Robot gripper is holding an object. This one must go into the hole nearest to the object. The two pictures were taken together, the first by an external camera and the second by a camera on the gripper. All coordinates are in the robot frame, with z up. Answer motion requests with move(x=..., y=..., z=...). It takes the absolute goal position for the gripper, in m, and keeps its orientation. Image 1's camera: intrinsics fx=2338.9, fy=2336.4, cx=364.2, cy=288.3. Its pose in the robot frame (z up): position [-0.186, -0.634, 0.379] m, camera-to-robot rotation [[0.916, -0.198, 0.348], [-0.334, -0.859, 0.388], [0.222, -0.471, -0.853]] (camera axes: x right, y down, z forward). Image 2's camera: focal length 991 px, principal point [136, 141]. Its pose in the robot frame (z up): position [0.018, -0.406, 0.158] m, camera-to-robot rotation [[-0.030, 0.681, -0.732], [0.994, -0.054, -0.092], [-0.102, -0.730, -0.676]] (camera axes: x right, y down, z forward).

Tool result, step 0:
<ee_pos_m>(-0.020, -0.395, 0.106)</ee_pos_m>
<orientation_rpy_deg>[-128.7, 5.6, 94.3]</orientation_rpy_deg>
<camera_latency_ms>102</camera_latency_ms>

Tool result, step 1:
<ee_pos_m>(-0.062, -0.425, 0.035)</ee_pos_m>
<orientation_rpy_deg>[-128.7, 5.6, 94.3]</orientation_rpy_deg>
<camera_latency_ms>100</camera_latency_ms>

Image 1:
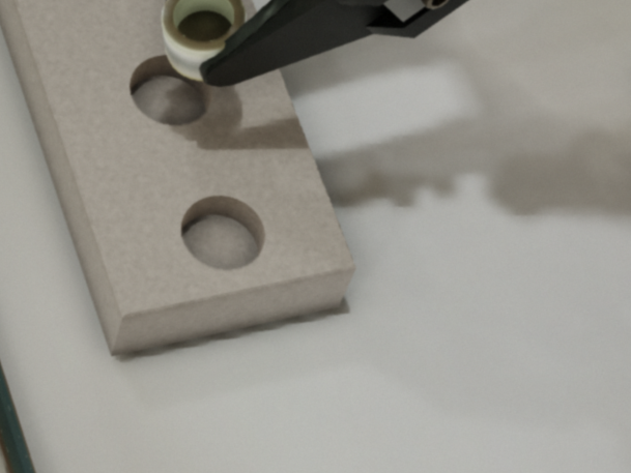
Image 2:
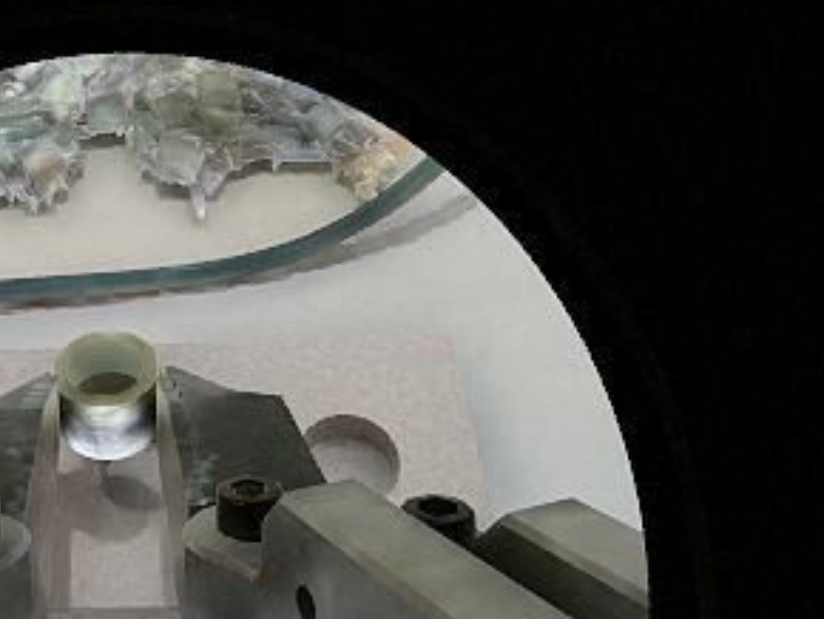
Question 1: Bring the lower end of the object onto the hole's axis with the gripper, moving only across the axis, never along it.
move(x=-0.065, y=-0.422, z=0.035)
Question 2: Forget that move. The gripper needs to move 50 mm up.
move(x=-0.062, y=-0.425, z=0.085)
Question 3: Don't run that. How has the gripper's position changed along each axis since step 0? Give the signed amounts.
(-0.042, -0.030, -0.071)
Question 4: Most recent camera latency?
100 ms
